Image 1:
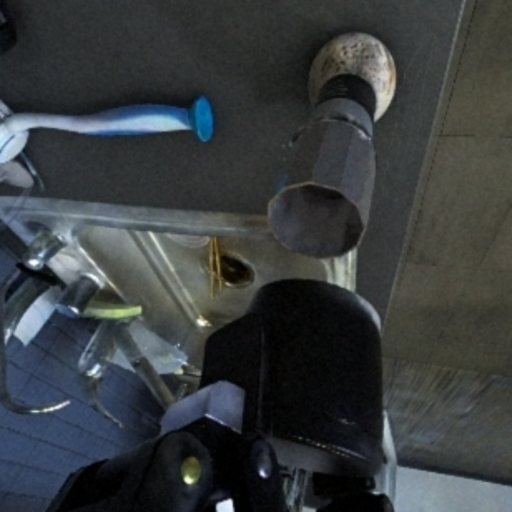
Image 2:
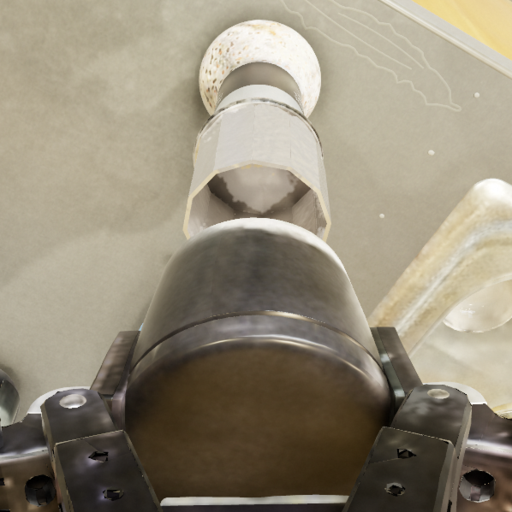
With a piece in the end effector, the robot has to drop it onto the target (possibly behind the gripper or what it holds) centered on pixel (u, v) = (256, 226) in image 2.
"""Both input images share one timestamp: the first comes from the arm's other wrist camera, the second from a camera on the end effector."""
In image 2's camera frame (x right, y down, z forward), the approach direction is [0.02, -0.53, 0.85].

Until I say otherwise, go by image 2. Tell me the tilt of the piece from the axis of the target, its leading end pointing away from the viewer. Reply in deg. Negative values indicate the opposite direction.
-1
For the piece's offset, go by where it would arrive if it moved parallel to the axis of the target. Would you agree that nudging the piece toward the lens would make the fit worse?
Yes
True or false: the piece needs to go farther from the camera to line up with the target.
True
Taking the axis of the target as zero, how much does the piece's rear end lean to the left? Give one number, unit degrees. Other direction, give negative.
-1
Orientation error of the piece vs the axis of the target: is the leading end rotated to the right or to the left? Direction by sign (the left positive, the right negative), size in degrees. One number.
1
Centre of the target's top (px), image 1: (315, 225)
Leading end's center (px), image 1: (313, 316)
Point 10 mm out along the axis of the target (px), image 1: (311, 239)
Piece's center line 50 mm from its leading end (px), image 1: (284, 449)
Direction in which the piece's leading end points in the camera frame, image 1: [0.22, -0.84, 0.50]
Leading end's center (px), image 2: (254, 297)
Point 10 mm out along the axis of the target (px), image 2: (255, 242)
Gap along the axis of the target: 55 mm
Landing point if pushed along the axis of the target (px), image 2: (258, 197)
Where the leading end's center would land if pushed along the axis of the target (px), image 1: (335, 219)
